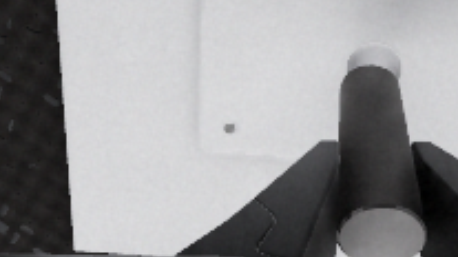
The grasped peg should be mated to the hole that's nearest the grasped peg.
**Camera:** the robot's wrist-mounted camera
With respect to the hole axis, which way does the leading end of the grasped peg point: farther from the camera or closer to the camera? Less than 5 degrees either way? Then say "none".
Closer
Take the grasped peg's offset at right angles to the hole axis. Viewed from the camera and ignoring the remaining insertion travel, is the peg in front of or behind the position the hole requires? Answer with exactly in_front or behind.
in_front
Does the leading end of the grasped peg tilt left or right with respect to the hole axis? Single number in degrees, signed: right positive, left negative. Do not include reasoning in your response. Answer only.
4
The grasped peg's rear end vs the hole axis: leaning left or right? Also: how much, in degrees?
4 degrees left
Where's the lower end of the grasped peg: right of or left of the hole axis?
Left
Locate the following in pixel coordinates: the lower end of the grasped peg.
(369, 90)
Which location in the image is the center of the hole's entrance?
(374, 69)
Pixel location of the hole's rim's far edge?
(380, 94)
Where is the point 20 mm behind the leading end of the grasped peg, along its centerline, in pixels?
(373, 136)
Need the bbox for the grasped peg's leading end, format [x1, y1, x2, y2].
[339, 64, 399, 115]
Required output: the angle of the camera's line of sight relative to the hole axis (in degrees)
17
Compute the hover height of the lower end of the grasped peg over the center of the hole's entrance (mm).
24
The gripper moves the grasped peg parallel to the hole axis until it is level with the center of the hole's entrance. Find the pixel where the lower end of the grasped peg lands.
(364, 65)
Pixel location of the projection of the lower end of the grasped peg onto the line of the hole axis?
(381, 95)
